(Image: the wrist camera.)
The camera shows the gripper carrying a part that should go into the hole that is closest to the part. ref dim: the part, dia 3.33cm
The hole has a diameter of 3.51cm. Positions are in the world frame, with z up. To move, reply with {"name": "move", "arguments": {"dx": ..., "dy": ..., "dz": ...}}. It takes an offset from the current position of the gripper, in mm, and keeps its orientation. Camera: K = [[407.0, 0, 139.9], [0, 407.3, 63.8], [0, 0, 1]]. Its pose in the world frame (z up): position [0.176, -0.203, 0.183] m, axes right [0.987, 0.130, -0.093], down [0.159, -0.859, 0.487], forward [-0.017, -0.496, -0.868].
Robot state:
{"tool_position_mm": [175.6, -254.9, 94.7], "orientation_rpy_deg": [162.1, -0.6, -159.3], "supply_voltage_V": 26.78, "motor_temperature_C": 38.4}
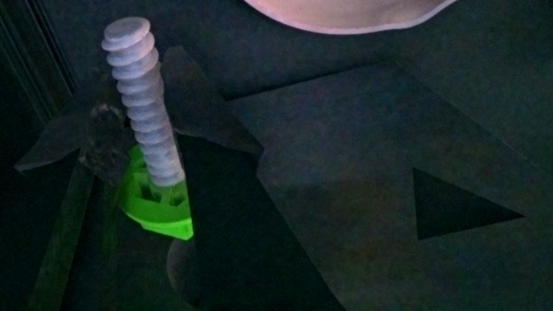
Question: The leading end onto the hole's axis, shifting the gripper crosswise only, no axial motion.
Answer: {"name": "move", "arguments": {"dx": 6.7, "dy": 2.8, "dz": 0.8}}
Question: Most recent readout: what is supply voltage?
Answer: 26.78 V
